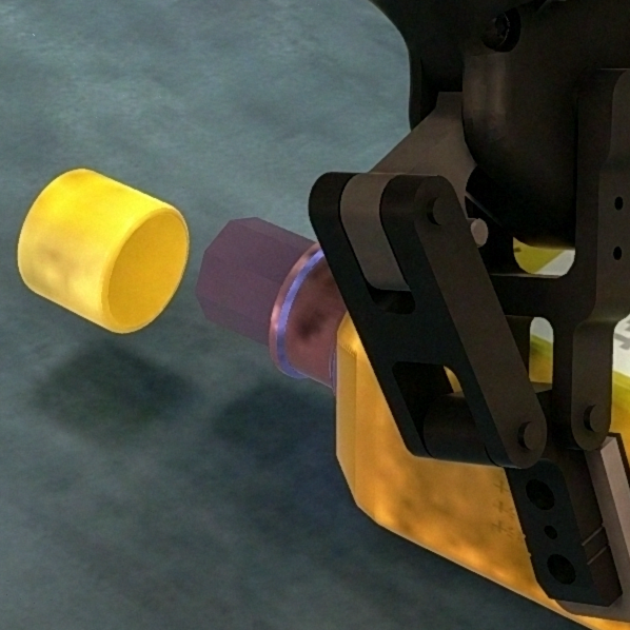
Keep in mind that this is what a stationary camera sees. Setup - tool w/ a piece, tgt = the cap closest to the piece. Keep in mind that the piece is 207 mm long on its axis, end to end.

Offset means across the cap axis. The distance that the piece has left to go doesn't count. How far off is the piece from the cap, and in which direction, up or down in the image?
8.2 mm up
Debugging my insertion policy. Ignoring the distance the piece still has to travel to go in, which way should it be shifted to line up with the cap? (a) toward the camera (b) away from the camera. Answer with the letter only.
a
